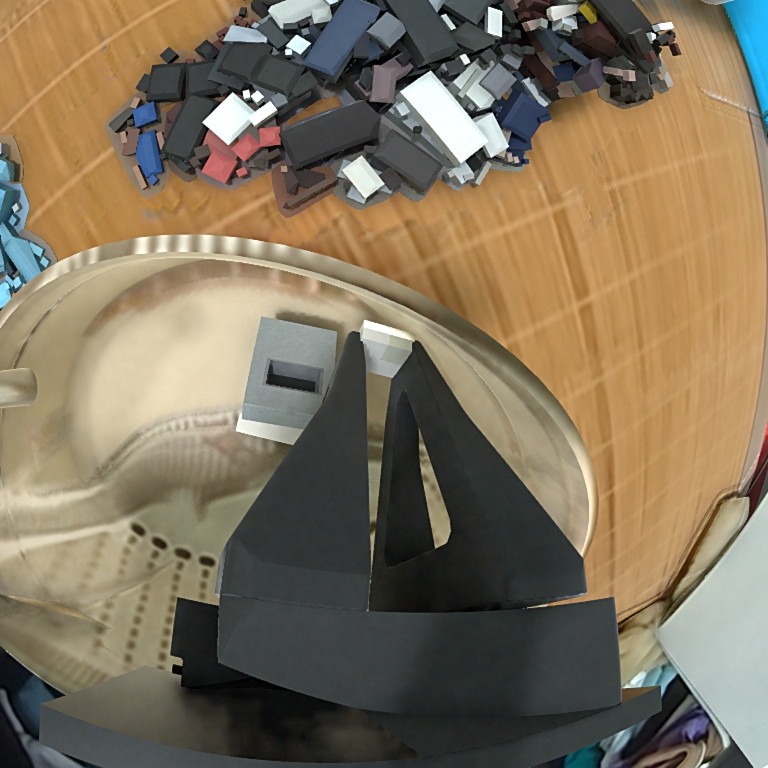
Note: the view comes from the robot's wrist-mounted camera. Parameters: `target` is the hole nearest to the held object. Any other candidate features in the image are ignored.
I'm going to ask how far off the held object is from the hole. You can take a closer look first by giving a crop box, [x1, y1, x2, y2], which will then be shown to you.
[200, 250, 490, 540]
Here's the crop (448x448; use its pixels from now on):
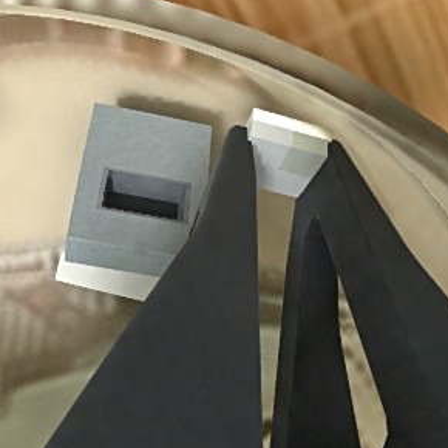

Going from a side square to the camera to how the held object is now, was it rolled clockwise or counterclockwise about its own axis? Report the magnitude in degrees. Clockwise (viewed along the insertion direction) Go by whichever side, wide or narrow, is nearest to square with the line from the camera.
Counterclockwise, 21°

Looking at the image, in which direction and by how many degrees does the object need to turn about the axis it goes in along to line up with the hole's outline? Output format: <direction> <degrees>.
counterclockwise 4

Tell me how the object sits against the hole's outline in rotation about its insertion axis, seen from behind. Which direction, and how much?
Clockwise, 4 degrees

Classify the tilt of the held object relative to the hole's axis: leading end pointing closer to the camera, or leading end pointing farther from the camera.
Farther

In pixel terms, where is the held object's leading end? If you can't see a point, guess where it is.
[266, 176]

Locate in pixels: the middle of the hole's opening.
[145, 195]

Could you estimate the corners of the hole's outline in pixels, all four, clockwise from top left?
[108, 169], [186, 184], [183, 221], [101, 206]

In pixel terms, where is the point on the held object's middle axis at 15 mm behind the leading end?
[292, 133]

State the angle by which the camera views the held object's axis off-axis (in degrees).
36°

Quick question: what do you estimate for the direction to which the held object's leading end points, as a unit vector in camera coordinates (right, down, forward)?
[-0.33, 0.46, 0.82]

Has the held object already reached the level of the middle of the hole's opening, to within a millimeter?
No

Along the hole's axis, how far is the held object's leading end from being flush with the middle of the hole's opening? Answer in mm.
26.2 mm

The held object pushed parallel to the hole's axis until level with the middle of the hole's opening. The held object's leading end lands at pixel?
[229, 236]

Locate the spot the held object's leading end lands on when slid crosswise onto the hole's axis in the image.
[167, 126]
